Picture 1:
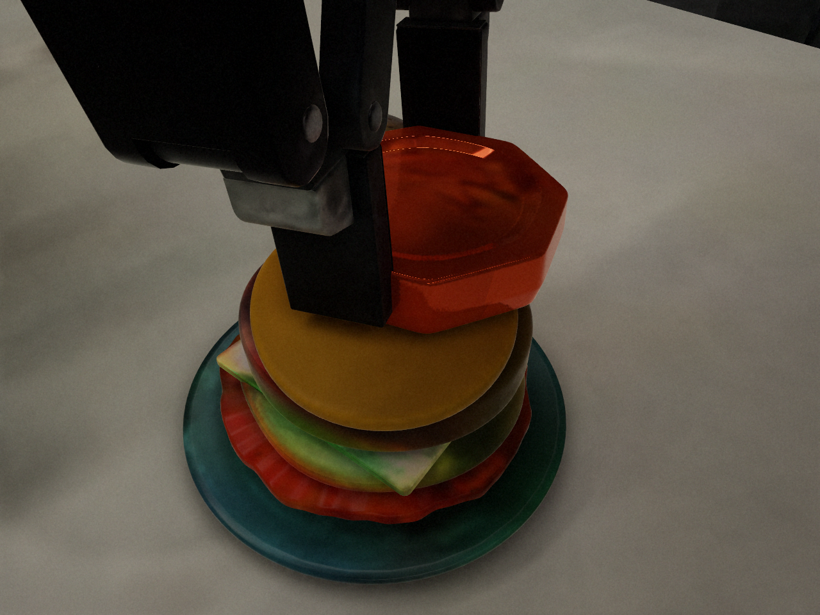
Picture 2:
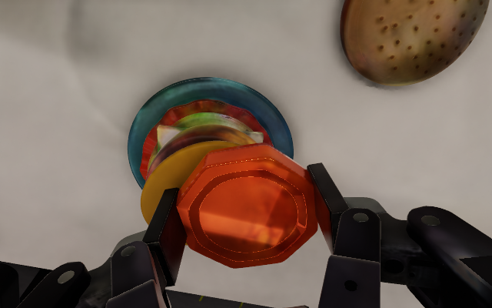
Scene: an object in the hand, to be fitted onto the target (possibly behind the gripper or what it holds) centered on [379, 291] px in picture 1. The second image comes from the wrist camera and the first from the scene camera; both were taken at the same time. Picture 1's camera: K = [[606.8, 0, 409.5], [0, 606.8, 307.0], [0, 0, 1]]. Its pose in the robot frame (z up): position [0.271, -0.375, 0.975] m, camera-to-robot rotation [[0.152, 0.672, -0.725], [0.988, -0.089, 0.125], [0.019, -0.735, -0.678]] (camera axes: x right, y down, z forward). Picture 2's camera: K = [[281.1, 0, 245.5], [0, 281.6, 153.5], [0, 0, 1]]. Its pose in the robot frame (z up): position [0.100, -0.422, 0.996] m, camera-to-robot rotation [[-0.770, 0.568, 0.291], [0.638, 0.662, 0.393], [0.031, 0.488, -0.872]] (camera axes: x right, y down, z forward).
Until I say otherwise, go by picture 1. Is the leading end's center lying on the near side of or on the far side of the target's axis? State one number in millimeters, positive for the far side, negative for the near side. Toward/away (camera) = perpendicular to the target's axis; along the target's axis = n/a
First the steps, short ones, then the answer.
Picture 1: leading end at (422,242), target at (379,291)
Picture 2: leading end at (247,199), target at (206,200)
Let g be the gap along the axis, d the offset away from picture 1's camera, and s the offset to the right in picture 1
s ≈ 10.0 mm
In picture 1 it looks 12.0 mm out along the axis: 0.75 g + 0.66 d - 0.03 s = 12.0
In picture 2 it looks -3.1 mm out along the axis: 0.63 g - 0.51 d + 0.58 s = -3.1
Solving: g = 0.5 mm, d = 18.1 mm
Final answer: 18.1

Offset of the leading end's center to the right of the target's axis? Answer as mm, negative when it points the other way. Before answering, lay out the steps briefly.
Leading end at (422,242), target at (379,291)
Gap along the axis ≈ 0.6 mm
Pushed straight on, it lands at (422,244)
Its miss has a component of 42.5 px right
Scale that way ≈ 4.25 px/mm
Offset = 42.5 / 4.25 = 10.0 mm
Final answer: 10.0
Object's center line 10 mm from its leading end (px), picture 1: (424,207)
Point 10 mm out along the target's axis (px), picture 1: (379,256)
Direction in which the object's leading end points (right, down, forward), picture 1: [-0.01, 0.74, 0.68]
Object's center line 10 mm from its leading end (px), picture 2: (248,212)
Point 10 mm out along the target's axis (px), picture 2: (204,214)
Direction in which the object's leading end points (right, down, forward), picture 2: [-0.03, -0.48, 0.88]
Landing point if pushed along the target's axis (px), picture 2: (247,198)
